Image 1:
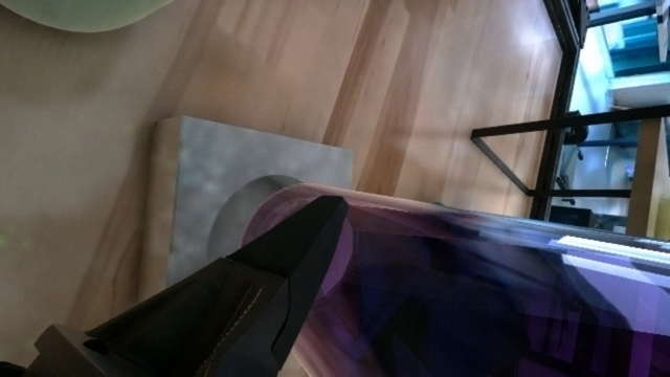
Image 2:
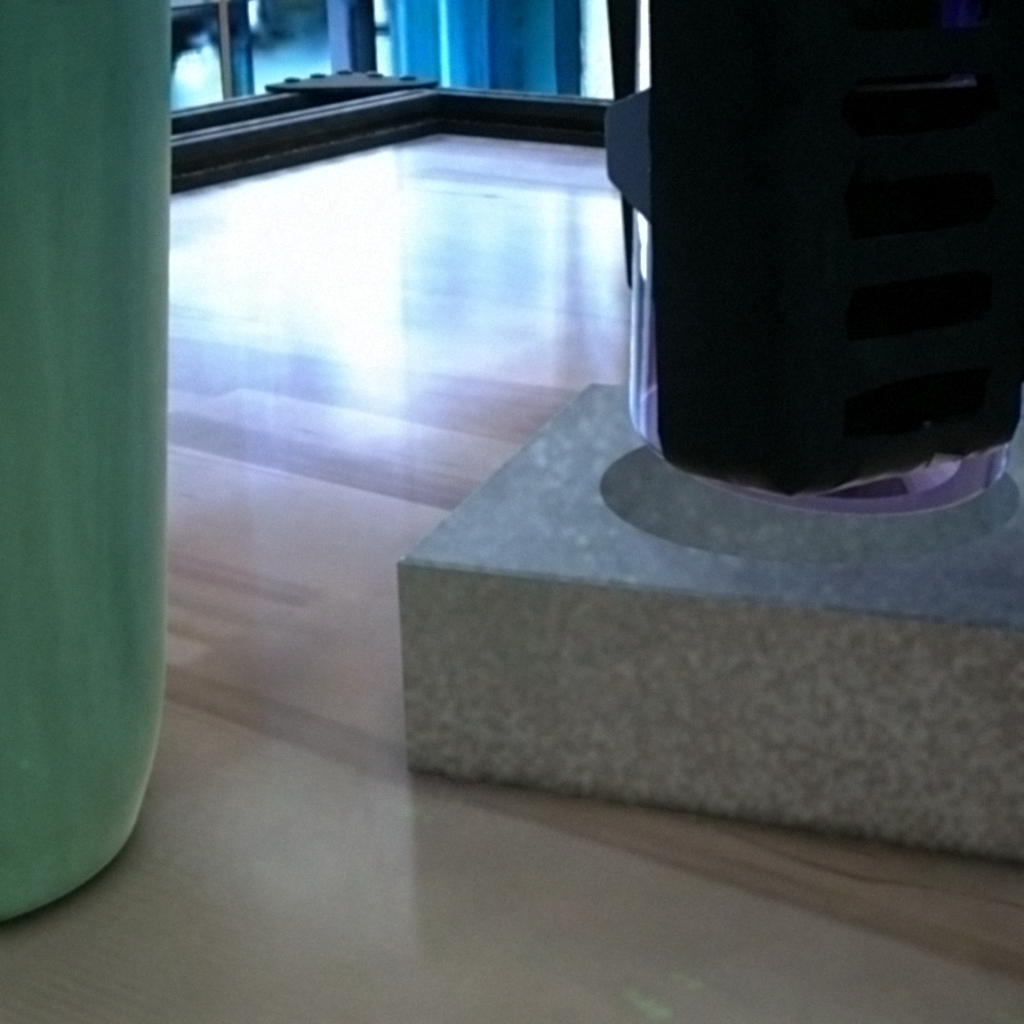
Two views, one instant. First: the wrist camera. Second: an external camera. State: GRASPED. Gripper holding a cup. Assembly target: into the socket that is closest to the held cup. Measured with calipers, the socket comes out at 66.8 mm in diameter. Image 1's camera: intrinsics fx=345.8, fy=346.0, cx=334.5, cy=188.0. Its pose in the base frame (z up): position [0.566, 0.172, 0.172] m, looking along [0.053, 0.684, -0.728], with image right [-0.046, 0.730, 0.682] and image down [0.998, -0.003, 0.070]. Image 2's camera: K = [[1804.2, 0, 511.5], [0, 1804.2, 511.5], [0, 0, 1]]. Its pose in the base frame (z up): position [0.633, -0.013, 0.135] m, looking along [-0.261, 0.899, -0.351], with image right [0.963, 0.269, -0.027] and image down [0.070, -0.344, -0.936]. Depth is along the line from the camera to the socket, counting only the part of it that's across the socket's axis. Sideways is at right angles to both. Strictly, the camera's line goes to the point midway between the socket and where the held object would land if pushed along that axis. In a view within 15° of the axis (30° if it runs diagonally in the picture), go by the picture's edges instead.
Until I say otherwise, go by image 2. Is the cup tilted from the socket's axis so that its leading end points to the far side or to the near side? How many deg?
Far side, 5°

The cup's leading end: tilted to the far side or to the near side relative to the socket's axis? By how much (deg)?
Far side, 5°

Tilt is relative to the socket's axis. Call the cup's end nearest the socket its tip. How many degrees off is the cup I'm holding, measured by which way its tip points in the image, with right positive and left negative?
-6°

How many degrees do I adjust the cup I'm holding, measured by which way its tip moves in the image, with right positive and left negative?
6°

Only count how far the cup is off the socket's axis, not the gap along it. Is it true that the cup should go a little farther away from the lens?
No
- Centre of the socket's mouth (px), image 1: (275, 244)
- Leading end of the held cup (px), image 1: (297, 245)
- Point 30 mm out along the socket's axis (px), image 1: (316, 258)
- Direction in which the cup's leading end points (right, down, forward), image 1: [-0.61, -0.19, 0.77]
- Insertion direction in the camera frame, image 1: [-0.68, -0.07, 0.73]
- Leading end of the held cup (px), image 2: (816, 435)
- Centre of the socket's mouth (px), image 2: (806, 485)
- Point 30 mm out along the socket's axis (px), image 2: (812, 304)
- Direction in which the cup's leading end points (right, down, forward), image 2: [-0.07, 0.89, 0.45]
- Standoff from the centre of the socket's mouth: 5.7 mm
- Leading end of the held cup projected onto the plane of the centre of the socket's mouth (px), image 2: (815, 467)
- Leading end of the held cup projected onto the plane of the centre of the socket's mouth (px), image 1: (290, 243)

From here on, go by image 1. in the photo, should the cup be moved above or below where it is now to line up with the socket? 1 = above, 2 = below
2
